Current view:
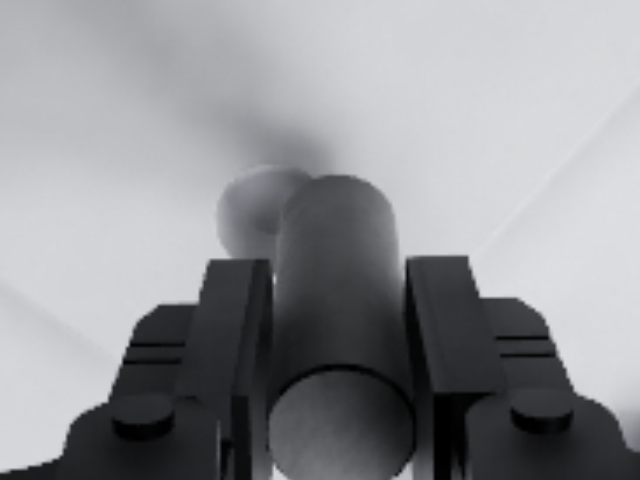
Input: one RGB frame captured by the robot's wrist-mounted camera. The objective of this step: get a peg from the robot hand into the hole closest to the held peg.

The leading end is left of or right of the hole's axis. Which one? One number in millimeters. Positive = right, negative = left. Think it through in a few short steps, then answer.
Leading end at [337, 227], hole at [274, 221]
Gap along the axis ≈ 10.3 mm
Pushed straight in, it lands at [337, 196]
Its miss has a component of 61.4 px right
Scale that way ≈ 7.16 px/mm
Offset = 61.4 / 7.16 = 8.6 mm
=> 8.6

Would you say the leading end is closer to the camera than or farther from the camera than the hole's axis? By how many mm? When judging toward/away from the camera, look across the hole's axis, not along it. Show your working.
Leading end at [337, 227], hole at [274, 221]
Gap along the axis ≈ 10.3 mm
Pushed straight in, it lands at [337, 196]
Its miss has a component of 28.5 px closer to the camera
Scale that way ≈ 6.57 px/mm
Offset = 28.5 / 6.57 = 4.3 mm
=> Closer, 4.3 mm

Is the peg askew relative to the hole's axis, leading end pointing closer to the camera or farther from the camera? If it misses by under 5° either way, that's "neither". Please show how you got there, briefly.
Leading end at [337, 227]
30 mm back along its center line: [339, 339]
If it were straight, that would be at [337, 338]
The difference has a component of 1.0 px farther from the camera
At about 7.88 px/mm, that's 1.0 / 7.88 = 0.1 mm
Its rear end leans asin(0.1 / 30) = 0° that way
=> neither
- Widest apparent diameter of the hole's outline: 120 px
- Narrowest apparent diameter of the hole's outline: 109 px
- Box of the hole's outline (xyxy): [215, 165, 335, 275]
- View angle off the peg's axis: 25°
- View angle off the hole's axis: 25°
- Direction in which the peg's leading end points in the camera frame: [0.01, -0.35, 0.94]
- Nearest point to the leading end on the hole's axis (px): [271, 253]
